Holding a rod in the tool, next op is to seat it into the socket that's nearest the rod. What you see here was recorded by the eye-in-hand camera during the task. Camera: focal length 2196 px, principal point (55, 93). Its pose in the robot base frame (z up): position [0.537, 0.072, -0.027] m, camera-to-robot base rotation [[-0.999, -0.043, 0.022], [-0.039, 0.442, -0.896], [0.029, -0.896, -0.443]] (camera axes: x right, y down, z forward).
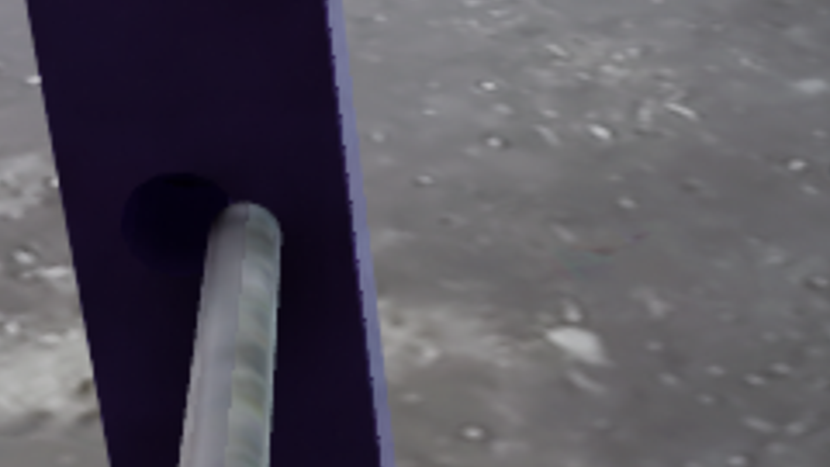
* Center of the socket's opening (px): (180, 225)
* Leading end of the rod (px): (245, 226)
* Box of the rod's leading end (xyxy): [212, 196, 278, 255]
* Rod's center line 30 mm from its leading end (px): (237, 367)
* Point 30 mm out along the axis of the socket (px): (159, 384)
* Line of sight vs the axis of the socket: 30°
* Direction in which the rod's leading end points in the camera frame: [0.10, -0.38, 0.92]
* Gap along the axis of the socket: 0.0004 m
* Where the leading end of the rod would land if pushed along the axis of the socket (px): (245, 224)
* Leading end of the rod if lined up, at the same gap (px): (179, 226)
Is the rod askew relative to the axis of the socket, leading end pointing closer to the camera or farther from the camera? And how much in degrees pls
Farther, 4°
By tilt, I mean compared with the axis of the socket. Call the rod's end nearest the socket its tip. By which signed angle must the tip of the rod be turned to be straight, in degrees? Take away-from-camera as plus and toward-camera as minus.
-4°
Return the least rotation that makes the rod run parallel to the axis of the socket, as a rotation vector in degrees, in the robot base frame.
[-4, 0, -1]
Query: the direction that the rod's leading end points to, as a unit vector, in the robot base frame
[-0.07, -1.00, -0.07]
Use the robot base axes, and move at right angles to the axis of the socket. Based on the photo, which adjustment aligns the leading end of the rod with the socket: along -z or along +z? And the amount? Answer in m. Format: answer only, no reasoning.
-z, 0.0007 m
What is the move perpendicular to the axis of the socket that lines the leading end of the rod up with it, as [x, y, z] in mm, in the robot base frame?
[6.8, -0.5, -0.7]
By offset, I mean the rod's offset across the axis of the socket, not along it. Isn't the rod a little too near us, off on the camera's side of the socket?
Yes
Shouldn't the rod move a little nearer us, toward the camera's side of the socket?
No
